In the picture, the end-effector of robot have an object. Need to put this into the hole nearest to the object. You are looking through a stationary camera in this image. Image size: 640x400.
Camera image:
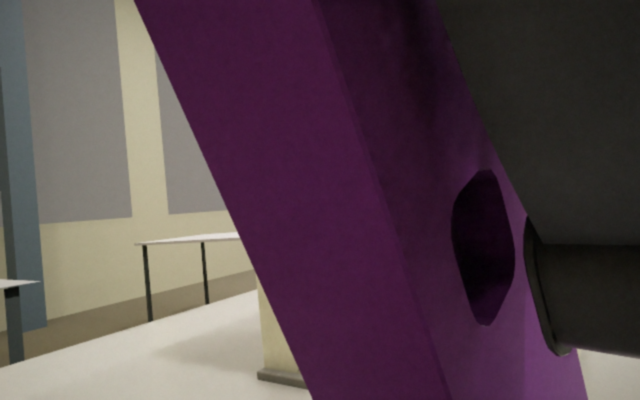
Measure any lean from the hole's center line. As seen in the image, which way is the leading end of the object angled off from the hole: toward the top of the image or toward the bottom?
top

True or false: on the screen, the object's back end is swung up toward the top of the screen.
False

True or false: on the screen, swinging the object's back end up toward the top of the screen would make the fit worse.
False

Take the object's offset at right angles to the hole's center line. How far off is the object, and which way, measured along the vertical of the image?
3.1 mm toward the bottom

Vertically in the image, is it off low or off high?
Low

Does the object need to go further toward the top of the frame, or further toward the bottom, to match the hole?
Further toward the top

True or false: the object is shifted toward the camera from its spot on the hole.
True

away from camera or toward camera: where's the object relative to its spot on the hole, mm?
toward camera, 2.6 mm

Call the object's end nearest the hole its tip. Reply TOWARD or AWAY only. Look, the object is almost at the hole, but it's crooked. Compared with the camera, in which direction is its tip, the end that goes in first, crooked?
AWAY

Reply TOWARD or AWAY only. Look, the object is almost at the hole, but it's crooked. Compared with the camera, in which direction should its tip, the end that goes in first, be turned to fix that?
TOWARD

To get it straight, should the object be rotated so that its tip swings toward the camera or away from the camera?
Toward the camera
